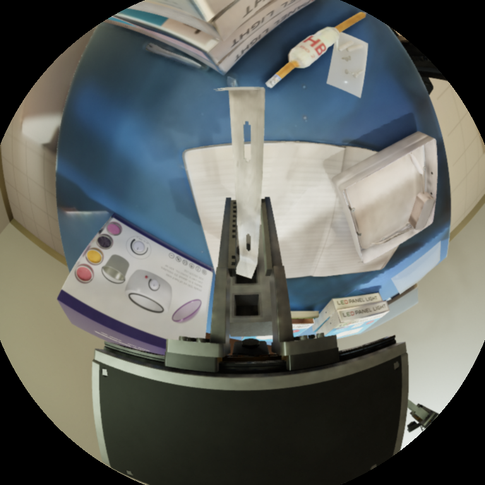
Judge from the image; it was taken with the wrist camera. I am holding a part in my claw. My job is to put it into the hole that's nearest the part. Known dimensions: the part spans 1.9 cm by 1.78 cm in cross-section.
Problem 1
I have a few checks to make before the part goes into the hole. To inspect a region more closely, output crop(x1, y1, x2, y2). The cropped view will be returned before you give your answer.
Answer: crop(200, 210, 300, 310)
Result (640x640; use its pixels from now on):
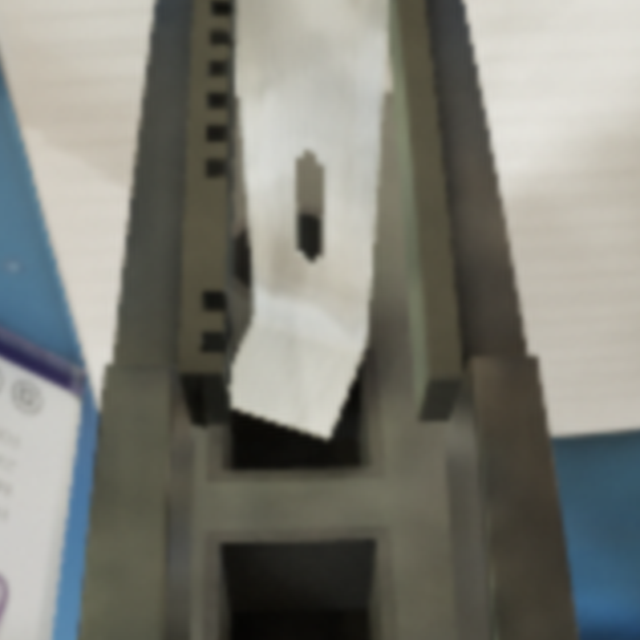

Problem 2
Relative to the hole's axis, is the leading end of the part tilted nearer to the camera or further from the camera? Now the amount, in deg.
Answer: 8° further

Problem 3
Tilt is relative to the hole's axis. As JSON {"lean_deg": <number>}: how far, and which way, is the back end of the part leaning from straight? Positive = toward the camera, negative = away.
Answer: {"lean_deg": 8}

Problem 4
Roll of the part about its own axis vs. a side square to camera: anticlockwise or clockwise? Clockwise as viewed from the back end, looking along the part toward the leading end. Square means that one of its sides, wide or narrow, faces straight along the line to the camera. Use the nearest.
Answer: clockwise

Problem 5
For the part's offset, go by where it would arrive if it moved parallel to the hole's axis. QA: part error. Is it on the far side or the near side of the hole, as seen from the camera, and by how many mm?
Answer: Far side, 3 mm

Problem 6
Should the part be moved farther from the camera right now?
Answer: No

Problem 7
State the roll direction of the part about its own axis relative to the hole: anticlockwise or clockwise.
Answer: clockwise
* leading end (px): (291, 374)
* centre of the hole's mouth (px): (294, 412)
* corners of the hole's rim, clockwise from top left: (224, 360), (362, 356), (370, 467), (221, 470)
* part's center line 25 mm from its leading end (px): (289, 286)
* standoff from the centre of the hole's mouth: 7 mm
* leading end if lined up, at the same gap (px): (294, 387)
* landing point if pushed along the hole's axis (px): (292, 398)
